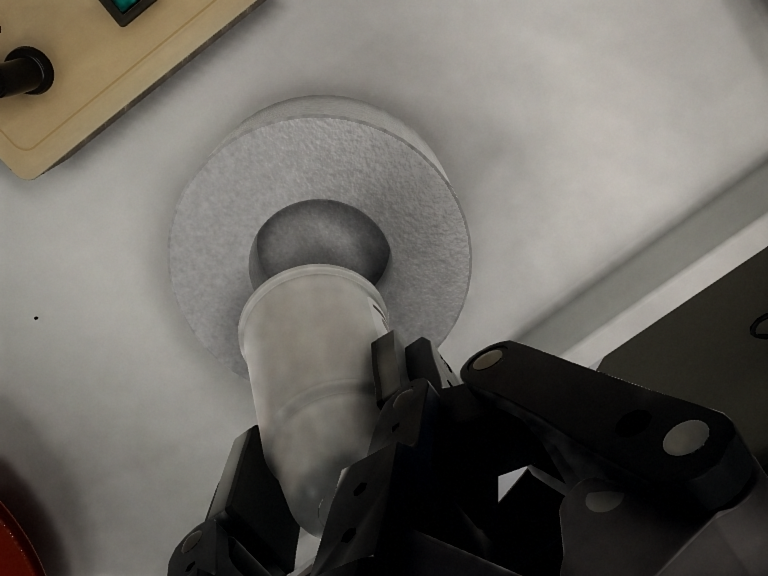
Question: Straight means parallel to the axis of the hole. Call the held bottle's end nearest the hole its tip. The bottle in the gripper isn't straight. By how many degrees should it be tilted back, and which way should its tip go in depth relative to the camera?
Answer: 6°, tip away from the camera
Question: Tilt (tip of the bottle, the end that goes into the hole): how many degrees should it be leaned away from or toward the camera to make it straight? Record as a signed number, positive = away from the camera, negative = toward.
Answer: 6°
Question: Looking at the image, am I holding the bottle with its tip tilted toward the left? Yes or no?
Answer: Yes
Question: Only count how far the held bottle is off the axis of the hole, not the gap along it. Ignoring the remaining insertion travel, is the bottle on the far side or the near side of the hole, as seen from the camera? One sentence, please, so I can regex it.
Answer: It is on the far side.
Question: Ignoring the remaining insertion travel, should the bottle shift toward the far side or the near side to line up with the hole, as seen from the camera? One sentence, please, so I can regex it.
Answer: It should shift toward the near side.
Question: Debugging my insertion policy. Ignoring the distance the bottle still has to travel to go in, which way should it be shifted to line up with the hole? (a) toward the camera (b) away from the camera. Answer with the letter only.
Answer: a
